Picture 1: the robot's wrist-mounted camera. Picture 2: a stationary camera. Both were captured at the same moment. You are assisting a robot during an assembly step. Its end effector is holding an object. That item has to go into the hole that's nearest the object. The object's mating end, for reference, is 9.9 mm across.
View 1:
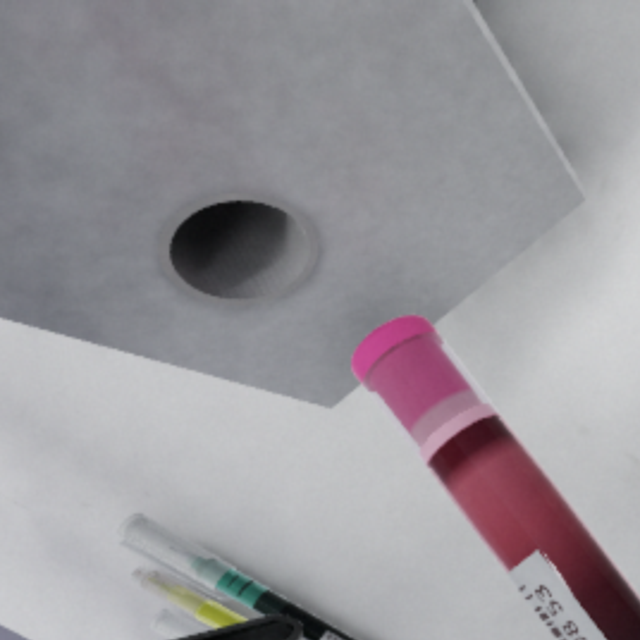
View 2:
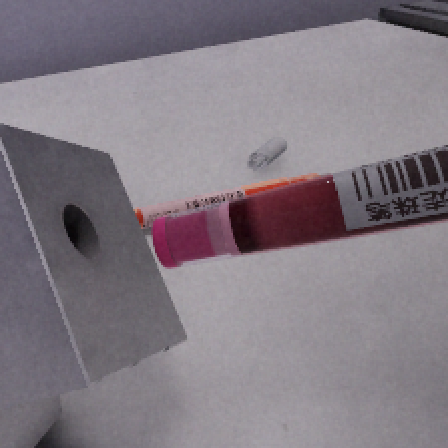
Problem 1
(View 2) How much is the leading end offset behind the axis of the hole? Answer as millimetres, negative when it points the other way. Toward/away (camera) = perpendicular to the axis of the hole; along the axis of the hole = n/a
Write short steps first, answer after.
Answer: View 2: leading end at (159,244), hole at (82,231)
View 1: leading end at (388,342), hole at (244,254)
Let g be the gap along the axis, d the offset away from view 2's camera, and s the offset downward in view 2
s ≈ 8.5 mm
In view 2 it looks 11.4 mm out along the axis: 0.9 g + 0.43 d - 0.02 s = 11.4
In view 1 it looks 10.9 mm out along the axis: 0.75 g - 0.44 d + 0.49 s = 10.9
Solving: g = 11.1 mm, d = 3.6 mm
Answer: 3.6
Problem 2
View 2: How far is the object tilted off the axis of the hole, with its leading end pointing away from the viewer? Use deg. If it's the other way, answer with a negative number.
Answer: -2
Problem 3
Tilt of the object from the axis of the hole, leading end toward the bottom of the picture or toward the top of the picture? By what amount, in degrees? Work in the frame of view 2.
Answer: 12° up
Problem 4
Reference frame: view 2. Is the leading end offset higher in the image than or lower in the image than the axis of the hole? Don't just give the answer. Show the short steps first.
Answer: Leading end at (159,244), hole at (82,231)
Gap along the axis ≈ 11.1 mm
Pushed straight in, it lands at (108,266)
Its miss has a component of 42.4 px toward the bottom of the picture
Scale that way ≈ 5.02 px/mm
Offset = 42.4 / 5.02 = 8.4 mm
Answer: lower
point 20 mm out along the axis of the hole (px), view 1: (341,427)
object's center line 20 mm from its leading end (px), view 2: (286,217)
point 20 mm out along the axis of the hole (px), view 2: (179,182)
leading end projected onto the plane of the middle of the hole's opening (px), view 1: (339,256)
